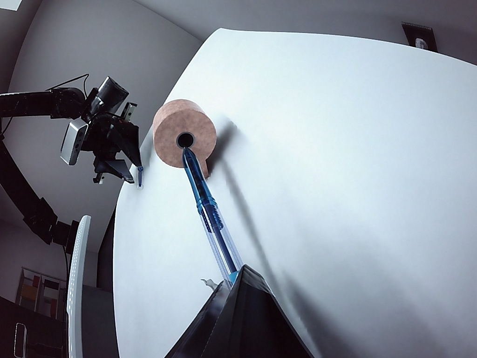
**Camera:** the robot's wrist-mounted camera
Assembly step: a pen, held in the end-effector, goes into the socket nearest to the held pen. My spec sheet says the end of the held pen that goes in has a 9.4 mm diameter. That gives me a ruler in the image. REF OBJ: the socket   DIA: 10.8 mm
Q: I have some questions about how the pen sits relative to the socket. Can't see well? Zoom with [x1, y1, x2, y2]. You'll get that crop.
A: [140, 100, 240, 200]
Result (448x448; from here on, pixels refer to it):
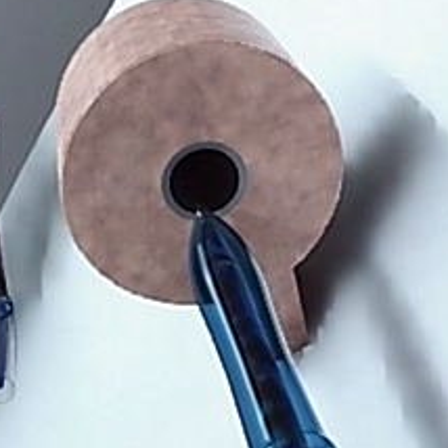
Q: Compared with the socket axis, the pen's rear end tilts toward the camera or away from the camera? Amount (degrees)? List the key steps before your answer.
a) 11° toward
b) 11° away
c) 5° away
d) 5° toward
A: If it were straight, the pen would be seen about 26° from end-on
It's seen about 37° from end-on
Its rear end leans 37 - 26 = 11° away from the camera, so its leading end points toward the camera
=> b
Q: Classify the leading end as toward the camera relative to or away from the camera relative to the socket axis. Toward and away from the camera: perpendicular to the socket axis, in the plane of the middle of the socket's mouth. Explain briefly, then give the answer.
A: Leading end at [198, 202], socket at [204, 182]
Gap along the axis ≈ 2.0 mm
Pushed straight in, it lands at [196, 197]
Its miss has a component of 11.4 px away from the camera
Scale that way ≈ 5.92 px/mm
Offset = 11.4 / 5.92 = 1.9 mm
=> Away
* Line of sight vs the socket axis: 25°
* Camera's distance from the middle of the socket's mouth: 15.0 cm
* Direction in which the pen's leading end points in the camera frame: [-0.38, -0.67, 0.63]
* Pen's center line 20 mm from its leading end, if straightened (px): [221, 265]
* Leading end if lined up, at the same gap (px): [206, 187]
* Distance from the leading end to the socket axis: 2.7 mm
